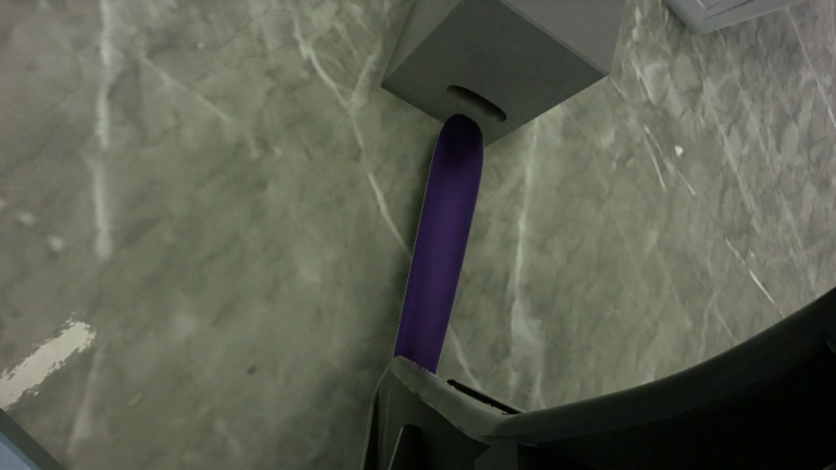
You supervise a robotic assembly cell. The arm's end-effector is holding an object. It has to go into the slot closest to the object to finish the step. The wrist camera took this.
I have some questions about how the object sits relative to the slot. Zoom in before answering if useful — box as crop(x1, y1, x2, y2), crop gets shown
crop(330, 60, 560, 290)
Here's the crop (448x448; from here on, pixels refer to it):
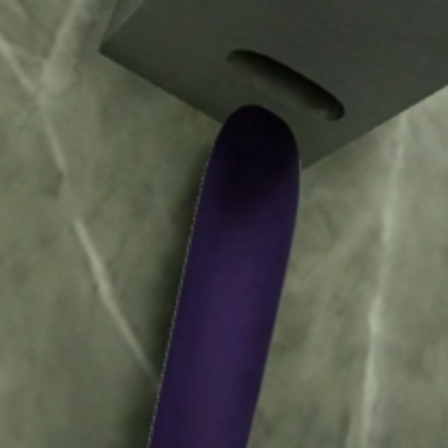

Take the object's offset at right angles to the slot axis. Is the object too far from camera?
Yes

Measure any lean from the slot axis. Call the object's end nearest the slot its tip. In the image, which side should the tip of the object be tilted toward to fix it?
Right

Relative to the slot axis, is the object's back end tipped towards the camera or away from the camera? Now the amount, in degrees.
towards, 6°
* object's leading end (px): (267, 114)
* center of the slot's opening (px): (286, 86)
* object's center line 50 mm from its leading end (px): (208, 379)
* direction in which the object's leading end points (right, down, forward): [0.21, -0.87, 0.45]
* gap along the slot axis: 4.6 mm
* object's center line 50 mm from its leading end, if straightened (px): (182, 385)
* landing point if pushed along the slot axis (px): (274, 91)
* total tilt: 7°
